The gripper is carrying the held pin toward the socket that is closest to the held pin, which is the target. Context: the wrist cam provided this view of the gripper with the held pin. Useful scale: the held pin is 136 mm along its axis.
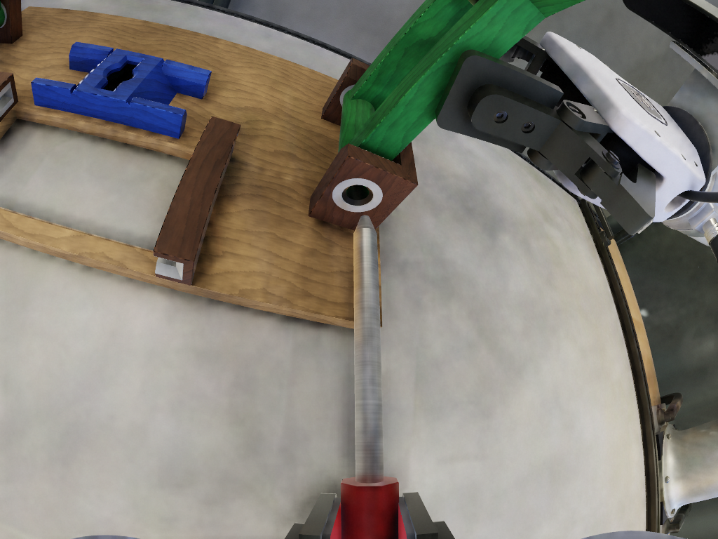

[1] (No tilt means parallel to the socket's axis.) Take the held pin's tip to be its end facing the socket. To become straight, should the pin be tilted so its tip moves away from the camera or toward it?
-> It should be tilted so its tip moves away from the camera.
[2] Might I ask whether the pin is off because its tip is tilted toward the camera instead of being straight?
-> Yes
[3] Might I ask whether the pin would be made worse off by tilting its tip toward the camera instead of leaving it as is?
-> Yes
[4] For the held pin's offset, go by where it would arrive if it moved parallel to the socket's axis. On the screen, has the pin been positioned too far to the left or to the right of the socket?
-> It has been positioned too far to the right.
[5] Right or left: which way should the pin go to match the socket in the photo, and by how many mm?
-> Left, 3.0 mm
